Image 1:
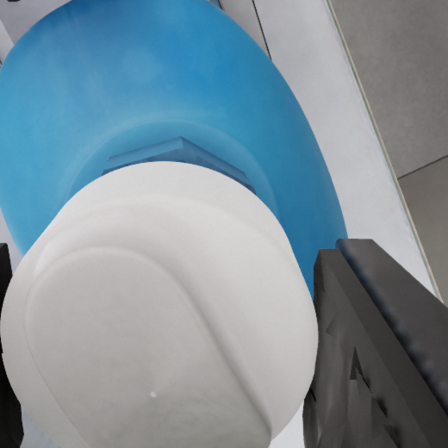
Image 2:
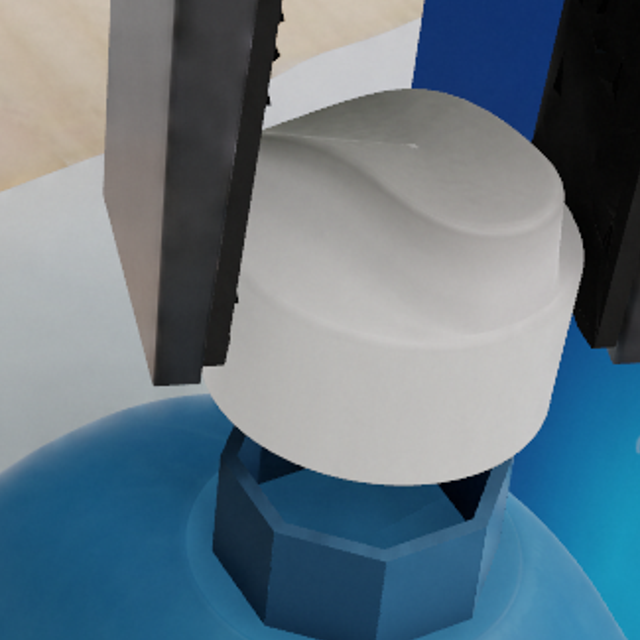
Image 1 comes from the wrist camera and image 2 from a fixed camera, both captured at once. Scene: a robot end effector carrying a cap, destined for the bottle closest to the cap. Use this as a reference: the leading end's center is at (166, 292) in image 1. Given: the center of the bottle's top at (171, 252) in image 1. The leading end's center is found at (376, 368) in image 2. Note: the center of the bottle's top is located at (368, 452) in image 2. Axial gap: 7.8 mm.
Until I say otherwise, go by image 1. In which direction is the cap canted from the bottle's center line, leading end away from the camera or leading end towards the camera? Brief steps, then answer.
Leading end at (166, 292)
20 mm back along its center line: (156, 371)
If it were straight, that would be at (167, 358)
The difference has a component of 13.2 px away from the camera
At about 9.6 px/mm, that's 13.2 / 9.6 = 1.4 mm
Its tail end leans asin(1.4 / 20) = 4° that way, so its leading end points towards the camera
Final answer: Towards
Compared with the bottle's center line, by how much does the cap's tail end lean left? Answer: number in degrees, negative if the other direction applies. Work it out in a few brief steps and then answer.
Leading end at (166, 292)
20 mm back along its center line: (156, 371)
If it were straight, that would be at (167, 358)
The difference has a component of 11.9 px left
At about 10.49 px/mm, that's 11.9 / 10.49 = 1.1 mm
Its tail end leans asin(1.1 / 20) = 3° that way, so its leading end points right
Final answer: 3
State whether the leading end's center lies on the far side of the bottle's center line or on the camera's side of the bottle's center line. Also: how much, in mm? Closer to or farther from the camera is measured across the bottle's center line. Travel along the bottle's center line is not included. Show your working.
Image 1: leading end at (166, 292), bottle at (171, 252)
Image 2: leading end at (376, 368), bottle at (368, 452)
Let g be the gap along the axis, d the offset away from image 1's camera, and s the offset to the right in image 1
s ≈ -0.6 mm
In image 1 it looks 4.7 mm out along the axis: 0.26 g + 0.96 d + 0.01 s = 4.7
In image 2 it looks 7.5 mm out along the axis: 0.71 g + 0.66 d - 0.23 s = 7.5
Solving: g = 7.8 mm, d = 2.8 mm
Final answer: Far side, 2.8 mm
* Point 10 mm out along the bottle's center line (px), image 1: (171, 275)
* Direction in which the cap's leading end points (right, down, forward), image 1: [0.01, -0.42, 0.91]
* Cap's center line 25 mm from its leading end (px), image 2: (414, 139)
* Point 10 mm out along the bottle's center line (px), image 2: (379, 372)
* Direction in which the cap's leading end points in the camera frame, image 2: [-0.17, 0.74, 0.66]
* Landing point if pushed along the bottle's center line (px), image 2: (368, 430)
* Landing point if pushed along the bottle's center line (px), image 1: (166, 273)
